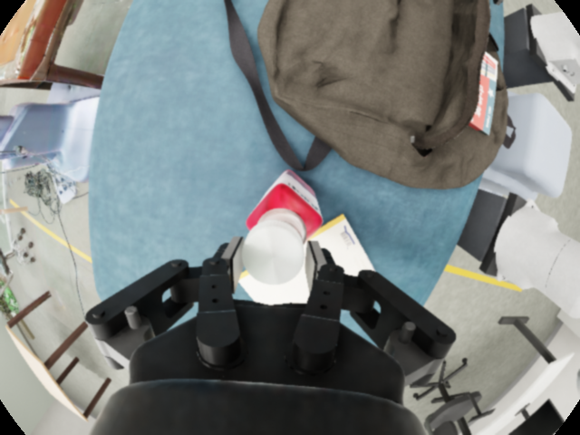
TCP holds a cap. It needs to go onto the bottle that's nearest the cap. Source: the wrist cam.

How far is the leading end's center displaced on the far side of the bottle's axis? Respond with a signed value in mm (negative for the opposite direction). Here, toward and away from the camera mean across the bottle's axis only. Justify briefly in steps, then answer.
Leading end at x=274, y=248, bottle at x=279, y=243
Gap along the axis ≈ 4.8 mm
Pushed straight on, it lands at x=274, y=245
Its miss has a component of 3.0 px to the far side
Scale that way ≈ 1.27 px/mm
Offset = 3.0 / 1.27 = 2.4 mm
So: 2.4

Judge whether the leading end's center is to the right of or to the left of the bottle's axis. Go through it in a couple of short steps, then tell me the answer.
Leading end at x=274, y=248, bottle at x=279, y=243
Gap along the axis ≈ 4.8 mm
Pushed straight on, it lands at x=274, y=245
Its miss has a component of 3.7 px left
Scale that way ≈ 1.4 px/mm
Offset = 3.7 / 1.4 = 2.6 mm
So: Left

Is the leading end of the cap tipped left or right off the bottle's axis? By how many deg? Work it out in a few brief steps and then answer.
Leading end at x=274, y=248
10 mm back along its center line: x=273, y=252
If it were straight, that would be at x=272, y=254
The difference has a component of 0.6 px right
At about 1.52 px/mm, that's 0.6 / 1.52 = 0.4 mm
Its tail end leans asin(0.4 / 10) = 2° that way, so its leading end points left
So: Left, 2°

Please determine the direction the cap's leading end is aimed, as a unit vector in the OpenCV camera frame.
[-0.03, -0.20, 0.98]

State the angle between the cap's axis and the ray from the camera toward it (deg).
19°

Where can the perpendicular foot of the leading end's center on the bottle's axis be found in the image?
x=278, y=245
